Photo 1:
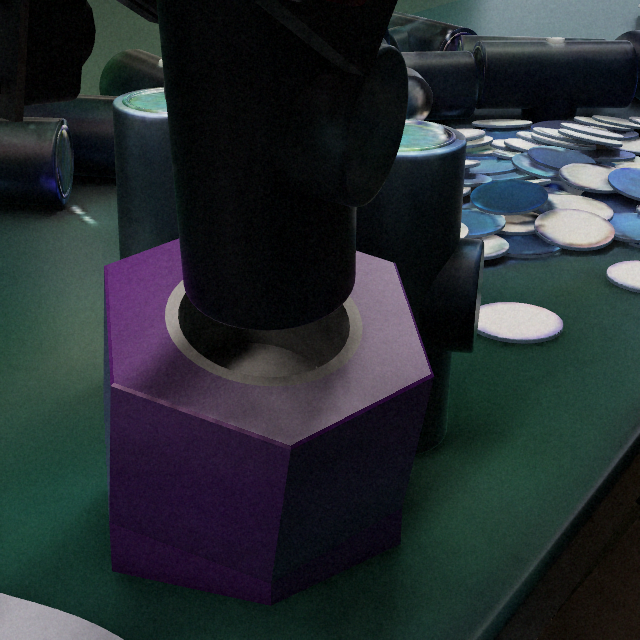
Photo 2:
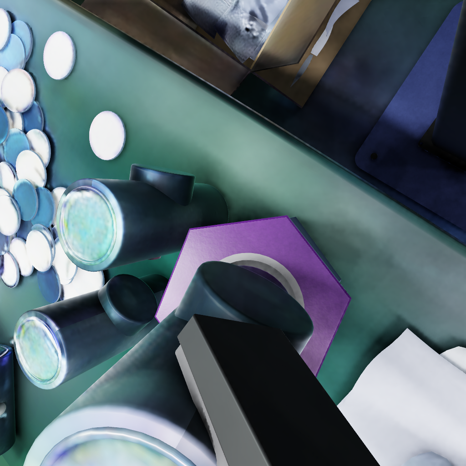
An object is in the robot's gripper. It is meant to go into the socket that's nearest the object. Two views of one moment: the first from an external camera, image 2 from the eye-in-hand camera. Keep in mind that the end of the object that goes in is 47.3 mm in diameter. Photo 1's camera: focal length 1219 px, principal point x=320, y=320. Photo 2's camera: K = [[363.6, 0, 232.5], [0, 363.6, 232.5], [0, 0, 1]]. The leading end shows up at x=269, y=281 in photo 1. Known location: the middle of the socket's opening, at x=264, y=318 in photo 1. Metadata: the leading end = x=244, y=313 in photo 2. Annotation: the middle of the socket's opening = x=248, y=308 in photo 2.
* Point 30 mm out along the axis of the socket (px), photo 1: x=274, y=232
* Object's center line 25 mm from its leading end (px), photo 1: x=266, y=204
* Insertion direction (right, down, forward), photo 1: [-0.12, 0.76, 0.64]
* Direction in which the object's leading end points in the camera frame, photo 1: [0.01, 0.79, 0.61]
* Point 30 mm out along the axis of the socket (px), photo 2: x=238, y=323
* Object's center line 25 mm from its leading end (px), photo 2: x=232, y=335
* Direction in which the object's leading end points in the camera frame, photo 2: [0.22, -0.14, 0.97]
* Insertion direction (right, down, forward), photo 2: [0.18, -0.02, 0.98]
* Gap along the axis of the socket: 13 mm
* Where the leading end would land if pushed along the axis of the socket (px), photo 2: x=248, y=307
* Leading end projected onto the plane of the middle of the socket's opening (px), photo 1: x=265, y=318

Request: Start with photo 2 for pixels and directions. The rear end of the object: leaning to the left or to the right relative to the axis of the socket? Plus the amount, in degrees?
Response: 3 degrees left

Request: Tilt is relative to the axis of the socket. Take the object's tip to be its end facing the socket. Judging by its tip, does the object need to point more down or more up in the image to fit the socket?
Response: down

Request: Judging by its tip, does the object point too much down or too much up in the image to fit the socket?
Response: up

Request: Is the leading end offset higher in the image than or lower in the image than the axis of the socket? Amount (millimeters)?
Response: 0 mm

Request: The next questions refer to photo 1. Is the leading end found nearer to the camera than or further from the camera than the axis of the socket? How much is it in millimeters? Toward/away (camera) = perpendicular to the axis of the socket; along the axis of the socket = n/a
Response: 0 mm

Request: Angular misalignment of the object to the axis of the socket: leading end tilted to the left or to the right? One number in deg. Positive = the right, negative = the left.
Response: 7

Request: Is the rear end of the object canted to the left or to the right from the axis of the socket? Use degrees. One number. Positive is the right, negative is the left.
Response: -7
